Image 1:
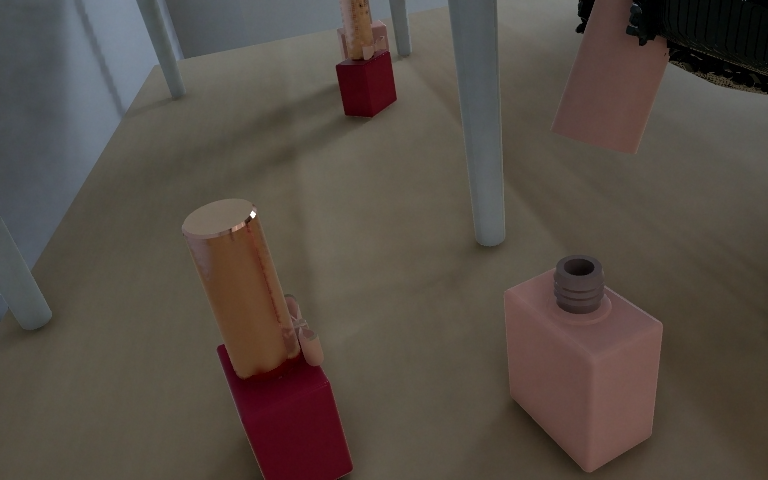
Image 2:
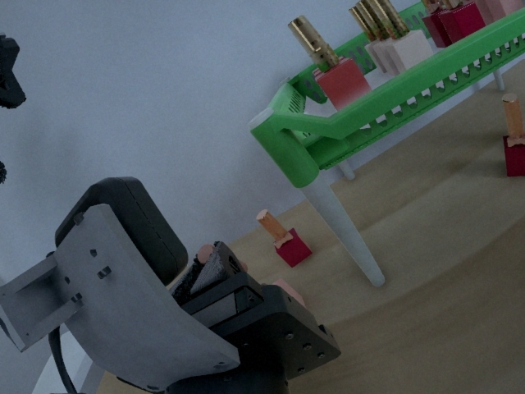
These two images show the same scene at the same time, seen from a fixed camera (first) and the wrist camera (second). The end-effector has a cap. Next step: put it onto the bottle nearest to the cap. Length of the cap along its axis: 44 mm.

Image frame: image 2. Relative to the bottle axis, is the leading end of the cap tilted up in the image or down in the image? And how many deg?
up, 9°
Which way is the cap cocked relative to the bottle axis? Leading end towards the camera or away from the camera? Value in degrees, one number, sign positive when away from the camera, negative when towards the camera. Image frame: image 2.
25
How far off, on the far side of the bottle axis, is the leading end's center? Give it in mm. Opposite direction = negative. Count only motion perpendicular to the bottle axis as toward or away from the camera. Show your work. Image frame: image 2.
Image 2: leading end at (238, 270), bottle at (261, 287)
Image 1: leading end at (592, 141), bottle at (578, 267)
Let g be the gap along the axis, d the offset away from image 2's camera, and s the offset downward in image 2
s ≈ 1.7 mm
In image 2 it looks 23.8 mm out along the axis: 0.81 g + 0.58 d = 23.8
In image 1 it looks 25.3 mm out along the axis: 0.81 g - 0.53 d - 0.23 s = 25.3
Solving: g = 30.6 mm, d = -1.7 mm
Final answer: -1.7
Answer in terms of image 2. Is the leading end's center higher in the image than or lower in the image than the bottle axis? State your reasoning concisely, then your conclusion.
Leading end at (238, 270), bottle at (261, 287)
Gap along the axis ≈ 30.5 mm
Pushed straight on, it lands at (261, 289)
Its miss has a component of 1.9 px down in the image
Scale that way ≈ 1.1 px/mm
Offset = 1.9 / 1.1 = 1.7 mm
Final answer: lower
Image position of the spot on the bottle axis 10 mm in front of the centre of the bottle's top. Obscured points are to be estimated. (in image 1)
(579, 229)
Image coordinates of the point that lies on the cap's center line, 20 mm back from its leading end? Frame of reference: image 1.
(627, 40)
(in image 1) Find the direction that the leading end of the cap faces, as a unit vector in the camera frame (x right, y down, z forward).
[-0.23, 0.92, 0.30]
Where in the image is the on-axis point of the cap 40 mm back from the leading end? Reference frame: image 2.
(208, 255)
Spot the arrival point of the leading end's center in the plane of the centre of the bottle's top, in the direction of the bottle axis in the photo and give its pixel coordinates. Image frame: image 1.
(589, 265)
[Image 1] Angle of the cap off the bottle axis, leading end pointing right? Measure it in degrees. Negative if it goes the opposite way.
-17
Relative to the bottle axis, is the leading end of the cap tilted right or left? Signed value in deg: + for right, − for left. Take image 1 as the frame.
-17
